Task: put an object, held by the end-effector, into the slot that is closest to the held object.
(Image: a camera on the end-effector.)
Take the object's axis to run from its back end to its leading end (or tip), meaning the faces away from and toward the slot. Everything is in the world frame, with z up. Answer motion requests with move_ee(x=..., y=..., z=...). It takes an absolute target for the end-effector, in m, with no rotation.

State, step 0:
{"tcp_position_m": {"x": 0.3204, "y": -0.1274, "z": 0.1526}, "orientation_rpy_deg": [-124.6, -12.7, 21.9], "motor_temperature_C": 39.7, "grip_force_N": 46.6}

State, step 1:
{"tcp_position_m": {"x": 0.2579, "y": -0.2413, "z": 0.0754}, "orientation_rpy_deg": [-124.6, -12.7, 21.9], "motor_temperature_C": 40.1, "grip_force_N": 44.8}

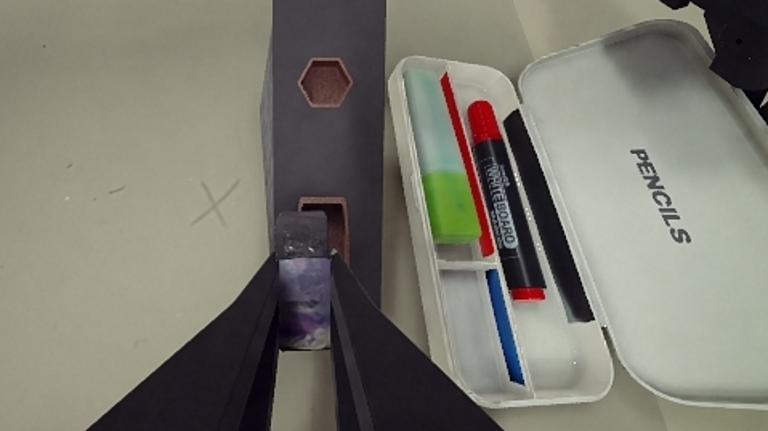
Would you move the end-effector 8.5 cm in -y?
move_ee(x=0.2579, y=-0.3263, z=0.0754)
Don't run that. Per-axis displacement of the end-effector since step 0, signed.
{"x": -0.0625, "y": -0.1139, "z": -0.0772}
